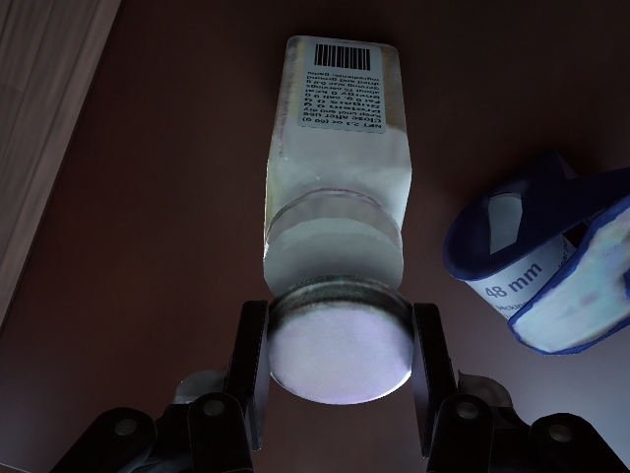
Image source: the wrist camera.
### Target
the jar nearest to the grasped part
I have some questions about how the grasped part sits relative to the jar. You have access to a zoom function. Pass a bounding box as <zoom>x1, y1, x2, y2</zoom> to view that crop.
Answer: <zoom>180, 120, 460, 400</zoom>
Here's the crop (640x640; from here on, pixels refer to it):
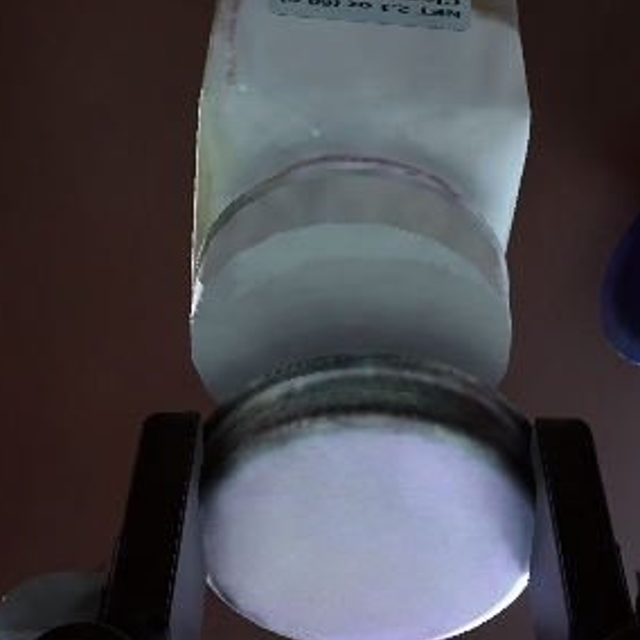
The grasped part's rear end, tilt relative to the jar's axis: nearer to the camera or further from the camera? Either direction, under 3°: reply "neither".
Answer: neither
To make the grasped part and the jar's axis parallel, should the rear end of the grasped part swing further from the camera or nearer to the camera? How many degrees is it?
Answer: 1° further
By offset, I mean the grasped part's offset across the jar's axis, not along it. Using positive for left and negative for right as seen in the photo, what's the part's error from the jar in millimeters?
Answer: -2.4 mm
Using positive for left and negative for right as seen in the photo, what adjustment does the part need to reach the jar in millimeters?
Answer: +2.4 mm
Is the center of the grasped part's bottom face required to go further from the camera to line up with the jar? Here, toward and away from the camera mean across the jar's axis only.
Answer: no
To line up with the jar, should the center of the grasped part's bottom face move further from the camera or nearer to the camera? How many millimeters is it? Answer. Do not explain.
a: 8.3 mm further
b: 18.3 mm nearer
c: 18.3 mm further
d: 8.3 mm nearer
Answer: b
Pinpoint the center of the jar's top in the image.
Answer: [349, 347]
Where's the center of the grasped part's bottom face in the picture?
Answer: [367, 479]
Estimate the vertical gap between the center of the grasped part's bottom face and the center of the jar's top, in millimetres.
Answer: 4.7
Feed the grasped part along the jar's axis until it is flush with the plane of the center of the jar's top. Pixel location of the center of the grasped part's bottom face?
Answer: [367, 451]
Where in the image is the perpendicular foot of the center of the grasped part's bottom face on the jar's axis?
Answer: [349, 374]
